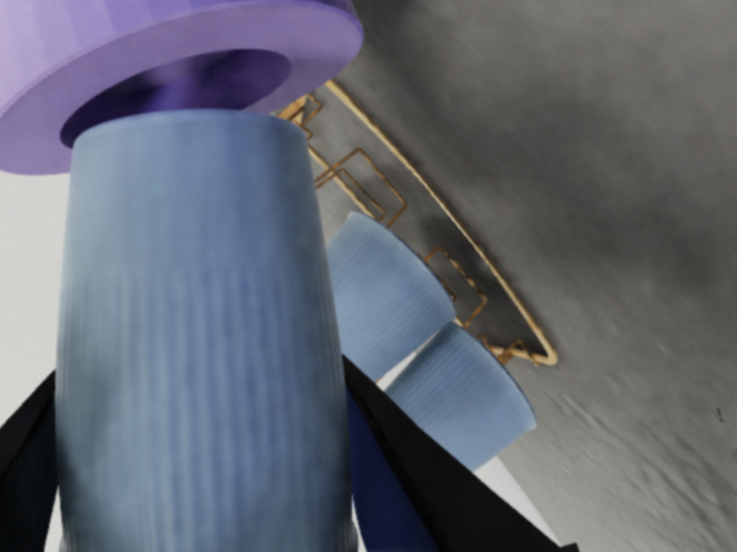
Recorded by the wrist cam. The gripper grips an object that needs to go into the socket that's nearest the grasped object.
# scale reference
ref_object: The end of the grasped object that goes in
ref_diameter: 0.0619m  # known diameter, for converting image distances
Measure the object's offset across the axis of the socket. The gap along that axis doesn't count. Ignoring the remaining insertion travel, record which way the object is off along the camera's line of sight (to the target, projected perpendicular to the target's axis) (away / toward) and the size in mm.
Toward, 4 mm
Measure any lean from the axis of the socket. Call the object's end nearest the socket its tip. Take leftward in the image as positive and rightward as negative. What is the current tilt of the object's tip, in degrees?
-16°
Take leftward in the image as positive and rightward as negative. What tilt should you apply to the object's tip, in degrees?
16°
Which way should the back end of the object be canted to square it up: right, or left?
It should be canted right.
